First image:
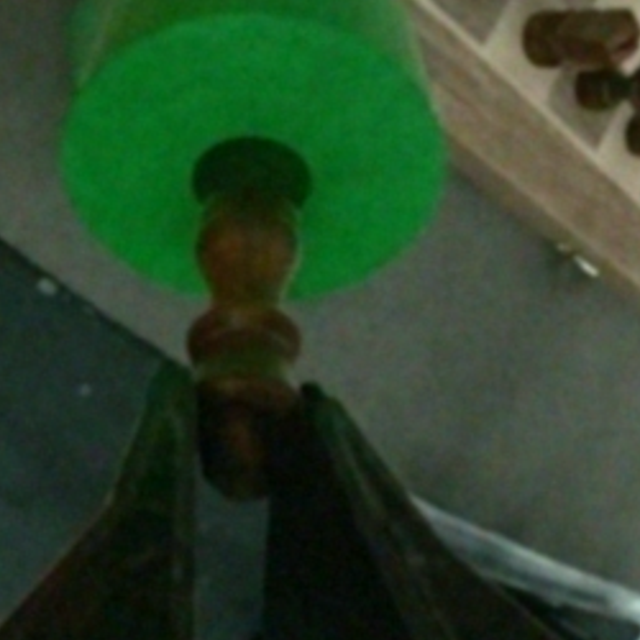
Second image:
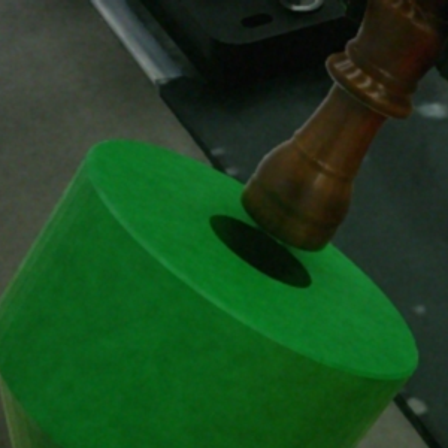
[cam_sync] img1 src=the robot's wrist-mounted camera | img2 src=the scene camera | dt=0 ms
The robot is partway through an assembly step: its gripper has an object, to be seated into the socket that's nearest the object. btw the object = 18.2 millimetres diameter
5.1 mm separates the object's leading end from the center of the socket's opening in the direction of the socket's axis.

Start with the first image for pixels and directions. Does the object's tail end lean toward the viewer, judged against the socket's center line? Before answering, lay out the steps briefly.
Leading end at [248, 224]
50 mm back along its center line: [241, 454]
If it were straight, that would be at [233, 474]
The difference has a component of 18.8 px toward the viewer
At about 3.41 px/mm, that's 18.8 / 3.41 = 5.5 mm
Its tail end leans asin(5.5 / 50) = 6° that way, so its leading end points away from the viewer
Final answer: Yes
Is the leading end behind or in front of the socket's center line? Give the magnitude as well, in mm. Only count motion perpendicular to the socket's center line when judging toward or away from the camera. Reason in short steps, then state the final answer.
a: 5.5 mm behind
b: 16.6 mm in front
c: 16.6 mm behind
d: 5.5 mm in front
The first image: leading end at [248, 224], socket at [251, 183]
The second image: leading end at [282, 221], socket at [261, 250]
Let g be the gap along the axis, d the offset away from the first image's camera, and s the offset to the right in the first image
s ≈ -0.2 mm
In the first image it looks 7.5 mm out along the axis: 0.66 g + 0.75 d = 7.5
In the second image it looks 6.5 mm out along the axis: 0.96 g + 0.29 d = 6.5
Solving: g = 5.1 mm, d = 5.5 mm
Final answer: a
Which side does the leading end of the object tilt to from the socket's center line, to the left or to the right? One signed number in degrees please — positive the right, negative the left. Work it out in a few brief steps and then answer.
Leading end at [248, 224]
50 mm back along its center line: [241, 454]
If it were straight, that would be at [233, 474]
The difference has a component of 6.1 px to the right
At about 7.72 px/mm, that's 6.1 / 7.72 = 0.8 mm
Its tail end leans asin(0.8 / 50) = 1° that way, so its leading end points to the left
Final answer: -1
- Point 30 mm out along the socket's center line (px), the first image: [244, 313]
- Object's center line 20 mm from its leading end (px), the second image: [340, 132]
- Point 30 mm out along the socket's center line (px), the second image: [355, 110]
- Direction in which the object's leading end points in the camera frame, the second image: [-0.52, 0.76, 0.39]
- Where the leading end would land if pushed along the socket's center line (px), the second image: [267, 244]
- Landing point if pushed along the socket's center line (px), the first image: [249, 205]
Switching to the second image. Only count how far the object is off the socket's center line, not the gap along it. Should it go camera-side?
Yes.
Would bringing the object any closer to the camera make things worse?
No
